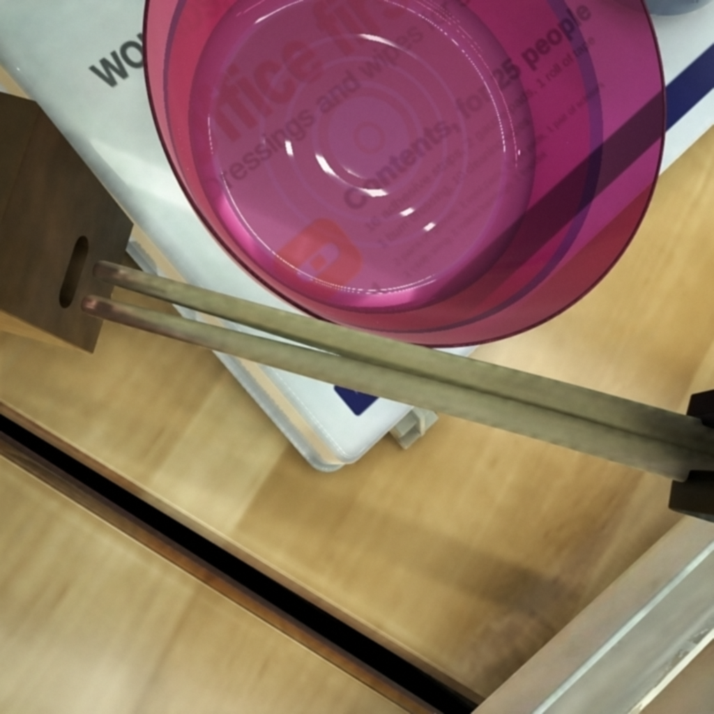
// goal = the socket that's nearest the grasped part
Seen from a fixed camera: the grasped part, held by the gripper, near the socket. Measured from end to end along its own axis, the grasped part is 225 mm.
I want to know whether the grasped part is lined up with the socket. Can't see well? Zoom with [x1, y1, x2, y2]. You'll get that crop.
[0, 100, 360, 460]
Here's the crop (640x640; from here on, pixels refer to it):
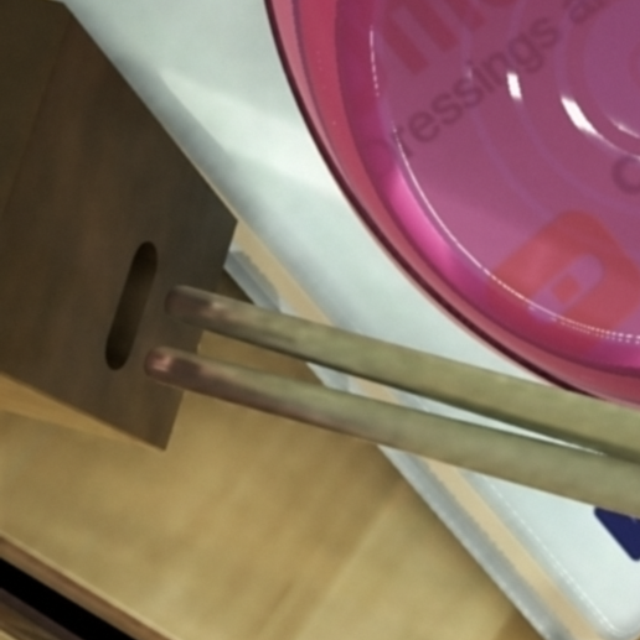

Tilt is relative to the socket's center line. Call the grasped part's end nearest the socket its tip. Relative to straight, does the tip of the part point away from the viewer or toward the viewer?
away

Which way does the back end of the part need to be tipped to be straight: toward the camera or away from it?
The back end needs to be tipped away from the camera.

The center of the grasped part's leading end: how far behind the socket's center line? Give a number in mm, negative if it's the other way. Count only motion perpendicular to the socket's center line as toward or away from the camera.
-9.9

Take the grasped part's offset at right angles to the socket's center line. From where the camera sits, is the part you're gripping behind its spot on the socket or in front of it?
In front

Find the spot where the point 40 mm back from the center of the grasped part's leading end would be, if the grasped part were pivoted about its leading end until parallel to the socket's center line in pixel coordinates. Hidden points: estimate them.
[523, 428]

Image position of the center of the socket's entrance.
[132, 305]

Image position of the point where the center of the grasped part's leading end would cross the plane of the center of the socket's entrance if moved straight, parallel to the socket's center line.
[96, 313]

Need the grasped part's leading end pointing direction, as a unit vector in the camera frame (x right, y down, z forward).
[-0.96, -0.27, 0.06]

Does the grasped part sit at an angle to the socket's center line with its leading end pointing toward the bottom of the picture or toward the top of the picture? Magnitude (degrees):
0°

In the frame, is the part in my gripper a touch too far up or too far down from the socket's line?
down

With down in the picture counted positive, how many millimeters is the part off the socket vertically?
1.8 mm

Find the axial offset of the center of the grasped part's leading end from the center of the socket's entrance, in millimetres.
6.9 mm

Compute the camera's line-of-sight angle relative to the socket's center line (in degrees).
71°

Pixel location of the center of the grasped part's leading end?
[158, 330]
